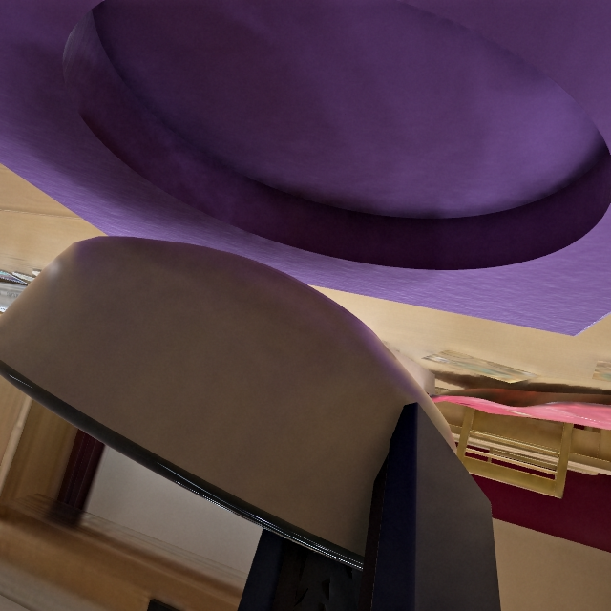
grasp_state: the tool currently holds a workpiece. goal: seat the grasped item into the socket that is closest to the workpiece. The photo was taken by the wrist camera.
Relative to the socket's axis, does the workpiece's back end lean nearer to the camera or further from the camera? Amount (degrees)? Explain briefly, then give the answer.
If it were straight, the workpiece would be seen about 80° from end-on
It's seen about 78° from end-on
Its back end leans 80 - 78 = 2° nearer to the camera, so its leading end points further from the camera
So: nearer, 2°
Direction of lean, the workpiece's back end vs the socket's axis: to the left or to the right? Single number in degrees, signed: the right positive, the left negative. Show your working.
Leading end at [288, 305]
30 mm back along its center line: [217, 438]
If it were straight, that would be at [251, 450]
The difference has a component of 35.6 px to the left
At about 5.1 px/mm, that's 35.6 / 5.1 = 7.0 mm
Its back end leans asin(7.0 / 30) = 13° that way, so its leading end points to the right
So: -13
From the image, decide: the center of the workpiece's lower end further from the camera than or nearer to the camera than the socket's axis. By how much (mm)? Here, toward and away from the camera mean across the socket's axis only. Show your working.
Leading end at [288, 305], socket at [327, 181]
Gap along the axis ≈ 17.1 mm
Pushed straight in, it lands at [308, 229]
Its miss has a component of 50.7 px further from the camera
Scale that way ≈ 1.88 px/mm
Offset = 50.7 / 1.88 = 27.0 mm
So: further, 27.0 mm
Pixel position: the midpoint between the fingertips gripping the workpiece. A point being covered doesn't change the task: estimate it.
[392, 473]
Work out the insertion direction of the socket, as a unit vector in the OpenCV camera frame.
[0.24, -0.95, 0.19]
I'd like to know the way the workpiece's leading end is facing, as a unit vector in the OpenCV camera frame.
[0.46, -0.86, 0.22]
